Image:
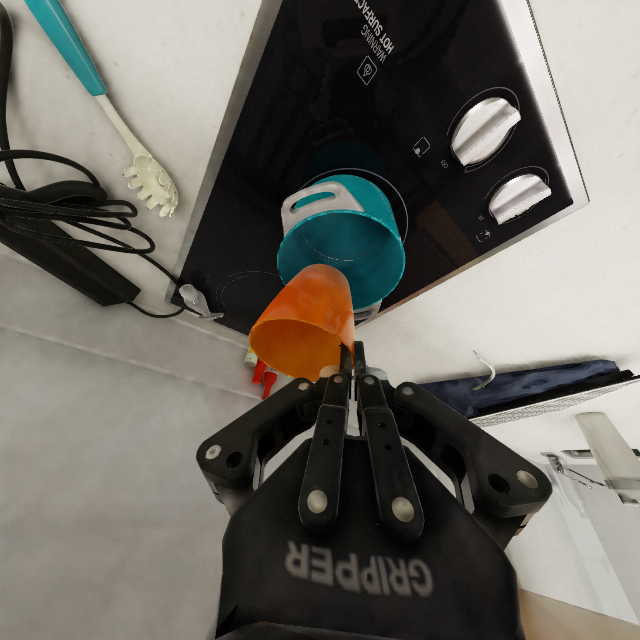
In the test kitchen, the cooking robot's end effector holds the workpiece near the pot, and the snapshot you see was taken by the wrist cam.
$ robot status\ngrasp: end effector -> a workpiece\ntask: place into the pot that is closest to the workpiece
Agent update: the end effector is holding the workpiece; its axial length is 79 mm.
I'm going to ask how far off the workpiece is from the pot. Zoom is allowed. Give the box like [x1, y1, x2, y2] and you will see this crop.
[180, 170, 460, 450]
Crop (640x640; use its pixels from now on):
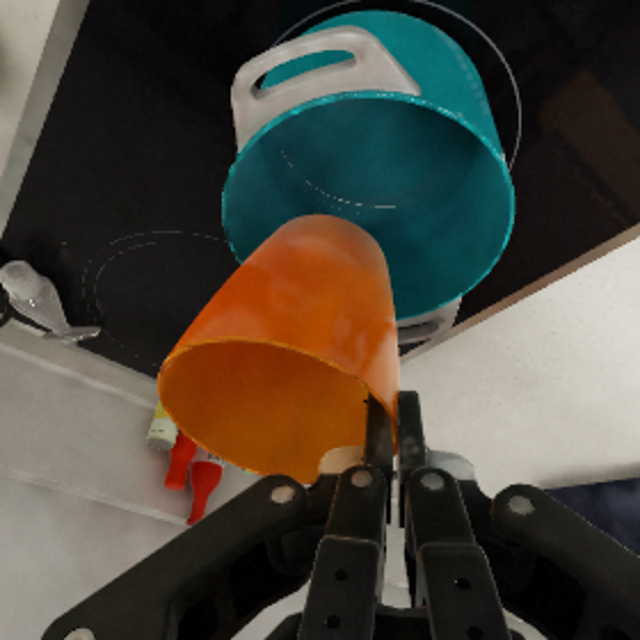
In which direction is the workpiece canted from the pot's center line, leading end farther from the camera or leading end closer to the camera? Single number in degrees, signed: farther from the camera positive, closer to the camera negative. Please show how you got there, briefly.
If it were straight, the workpiece would be seen about 45° from end-on
It's seen about 41° from end-on
Its tail end leans 45 - 41 = 4° closer to the camera, so its leading end points farther from the camera
So: 4
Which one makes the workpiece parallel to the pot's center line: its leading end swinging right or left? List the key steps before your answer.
Leading end at x=326, y=265
50 mm back along its center line: x=296, y=355
If it were straight, that would be at x=316, y=364
The difference has a component of 19.9 px left
At about 2.82 px/mm, that's 19.9 / 2.82 = 7.1 mm
Its tail end leans asin(7.1 / 50) = 8° that way, so its leading end points right
So: left
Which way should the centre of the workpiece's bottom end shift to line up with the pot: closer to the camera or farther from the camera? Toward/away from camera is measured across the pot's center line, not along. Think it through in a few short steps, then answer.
Leading end at x=326, y=265, pot at x=363, y=233
Gap along the axis ≈ 5.1 mm
Pushed straight in, it lands at x=327, y=256
Its miss has a component of 25.9 px farther from the camera
Scale that way ≈ 1.83 px/mm
Offset = 25.9 / 1.83 = 14.2 mm
So: closer
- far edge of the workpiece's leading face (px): x=324, y=308
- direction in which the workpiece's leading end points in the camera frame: [0.22, -0.73, 0.65]
